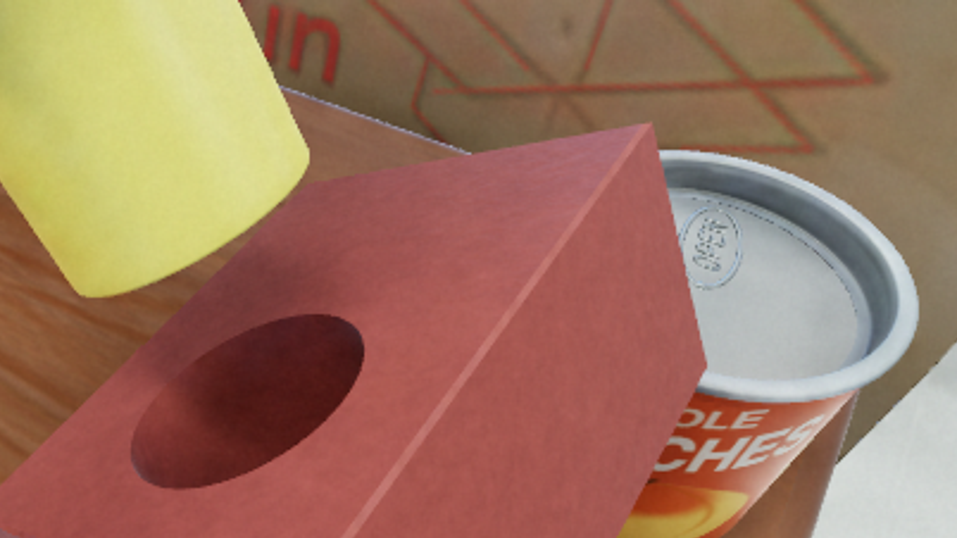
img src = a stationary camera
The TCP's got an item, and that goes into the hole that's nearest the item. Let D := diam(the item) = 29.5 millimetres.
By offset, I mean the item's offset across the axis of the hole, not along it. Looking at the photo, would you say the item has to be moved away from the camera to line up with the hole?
No
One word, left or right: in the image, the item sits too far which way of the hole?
right
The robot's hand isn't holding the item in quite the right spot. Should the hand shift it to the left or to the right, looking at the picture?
It should shift it to the left.
